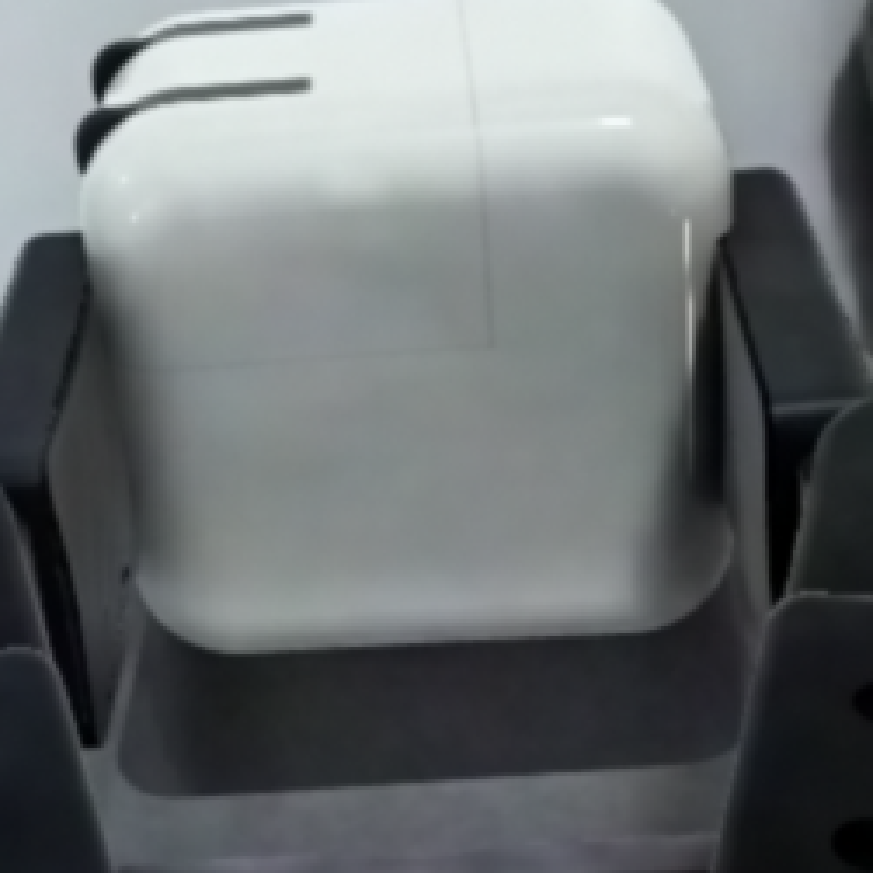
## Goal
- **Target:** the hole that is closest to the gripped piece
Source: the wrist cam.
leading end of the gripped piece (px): (429, 561)
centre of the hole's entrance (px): (430, 649)
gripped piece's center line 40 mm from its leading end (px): (395, 110)
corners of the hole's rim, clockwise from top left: (159, 561), (722, 511), (767, 758), (106, 803)
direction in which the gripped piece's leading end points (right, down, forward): [0.12, 0.89, 0.45]
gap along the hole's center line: 1.8 mm
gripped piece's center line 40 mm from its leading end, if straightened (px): (354, 111)

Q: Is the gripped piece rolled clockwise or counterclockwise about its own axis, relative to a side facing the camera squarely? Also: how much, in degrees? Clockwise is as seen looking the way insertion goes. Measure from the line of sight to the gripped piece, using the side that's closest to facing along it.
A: 0°

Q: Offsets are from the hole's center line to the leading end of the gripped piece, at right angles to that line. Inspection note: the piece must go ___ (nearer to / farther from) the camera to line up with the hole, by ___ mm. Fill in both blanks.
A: Nearer to, 9.1 mm

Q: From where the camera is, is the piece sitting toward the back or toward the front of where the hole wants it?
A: back

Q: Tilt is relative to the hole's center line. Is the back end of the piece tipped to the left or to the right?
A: right

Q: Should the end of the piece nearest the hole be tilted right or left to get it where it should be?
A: right

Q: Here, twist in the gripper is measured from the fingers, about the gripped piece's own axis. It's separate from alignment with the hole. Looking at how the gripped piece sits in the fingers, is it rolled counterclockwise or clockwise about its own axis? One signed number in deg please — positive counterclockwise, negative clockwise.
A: 1

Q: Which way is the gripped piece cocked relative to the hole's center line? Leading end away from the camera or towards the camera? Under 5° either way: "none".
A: none

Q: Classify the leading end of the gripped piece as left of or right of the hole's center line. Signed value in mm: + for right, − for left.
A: 1.1

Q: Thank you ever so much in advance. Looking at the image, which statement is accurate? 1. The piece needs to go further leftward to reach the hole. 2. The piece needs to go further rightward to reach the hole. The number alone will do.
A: 1

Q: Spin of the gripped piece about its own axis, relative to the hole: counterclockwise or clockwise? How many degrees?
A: counterclockwise, 3°

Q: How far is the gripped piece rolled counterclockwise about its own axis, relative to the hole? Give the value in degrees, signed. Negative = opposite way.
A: 3
